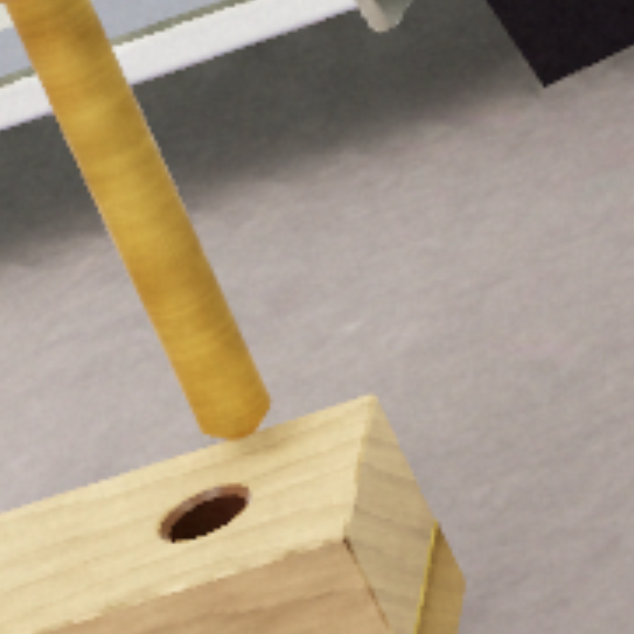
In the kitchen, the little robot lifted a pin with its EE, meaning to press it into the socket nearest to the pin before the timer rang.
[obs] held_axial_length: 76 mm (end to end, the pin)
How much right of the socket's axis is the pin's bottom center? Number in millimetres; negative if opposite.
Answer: 5.5
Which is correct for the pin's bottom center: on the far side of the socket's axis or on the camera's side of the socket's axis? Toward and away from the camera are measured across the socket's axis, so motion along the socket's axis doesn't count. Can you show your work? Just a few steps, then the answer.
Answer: Bottom at (242,428), socket at (203,511)
Gap along the axis ≈ 1.7 mm
Pushed straight in, it lands at (251,446)
Its miss has a component of 37.4 px away from the camera
Scale that way ≈ 5.43 px/mm
Offset = 37.4 / 5.43 = 6.9 mm
Answer: Far side
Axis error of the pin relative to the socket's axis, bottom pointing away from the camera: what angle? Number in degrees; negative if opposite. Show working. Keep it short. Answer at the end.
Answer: Bottom at (242,428)
30 mm back along its center line: (94,104)
If it were straight, that would be at (82,101)
The difference has a component of 7.8 px towards the camera
At about 4.64 px/mm, that's 7.8 / 4.64 = 1.7 mm
Its upper end leans asin(1.7 / 30) = 3° that way, so its bottom points away from the camera
Answer: 3
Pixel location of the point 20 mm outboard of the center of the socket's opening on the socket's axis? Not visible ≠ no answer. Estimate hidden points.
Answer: (96,294)
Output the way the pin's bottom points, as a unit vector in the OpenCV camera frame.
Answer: [0.41, 0.80, 0.45]
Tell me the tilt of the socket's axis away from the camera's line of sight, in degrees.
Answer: 65°
